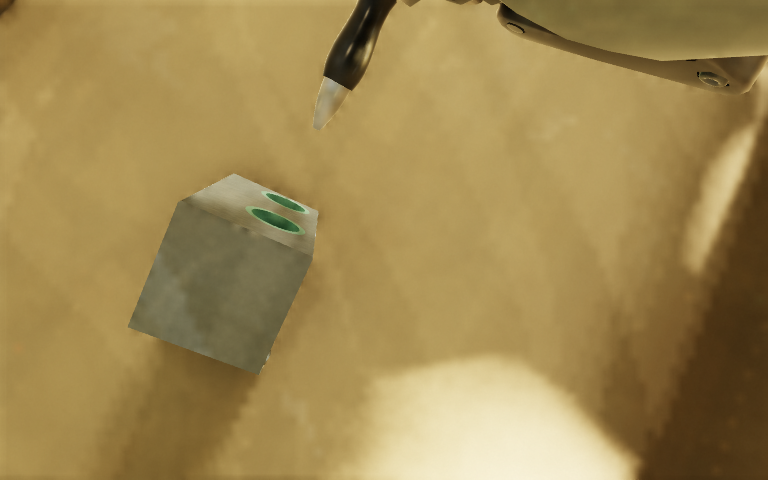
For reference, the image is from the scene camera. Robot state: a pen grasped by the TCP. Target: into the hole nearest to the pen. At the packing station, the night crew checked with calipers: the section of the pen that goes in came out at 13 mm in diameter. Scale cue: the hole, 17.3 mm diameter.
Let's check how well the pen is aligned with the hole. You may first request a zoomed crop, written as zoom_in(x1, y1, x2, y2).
zoom_in(160, 0, 460, 300)
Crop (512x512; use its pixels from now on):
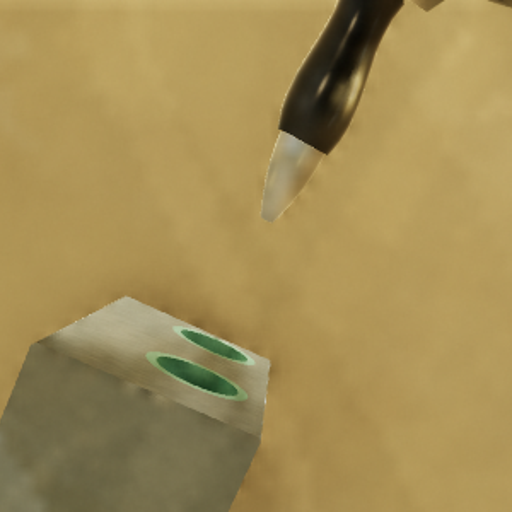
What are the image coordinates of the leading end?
x=265, y=221
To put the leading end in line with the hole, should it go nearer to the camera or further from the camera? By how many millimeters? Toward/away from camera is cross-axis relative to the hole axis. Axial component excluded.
nearer, 6 mm
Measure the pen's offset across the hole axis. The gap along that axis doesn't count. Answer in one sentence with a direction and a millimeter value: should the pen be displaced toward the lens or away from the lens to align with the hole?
It should be displaced 6 mm toward the lens.
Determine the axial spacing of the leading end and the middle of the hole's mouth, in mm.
33 mm
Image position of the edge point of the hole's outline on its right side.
x=238, y=393
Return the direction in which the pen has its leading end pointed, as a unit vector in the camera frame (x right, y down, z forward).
[-0.46, 0.87, 0.20]
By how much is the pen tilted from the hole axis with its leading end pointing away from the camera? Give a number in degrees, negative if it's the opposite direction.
3
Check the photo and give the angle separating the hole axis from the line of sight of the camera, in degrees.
77°
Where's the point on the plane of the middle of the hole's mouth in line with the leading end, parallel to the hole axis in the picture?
x=200, y=369
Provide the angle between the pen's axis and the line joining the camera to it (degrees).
86°
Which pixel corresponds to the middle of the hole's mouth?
x=197, y=375
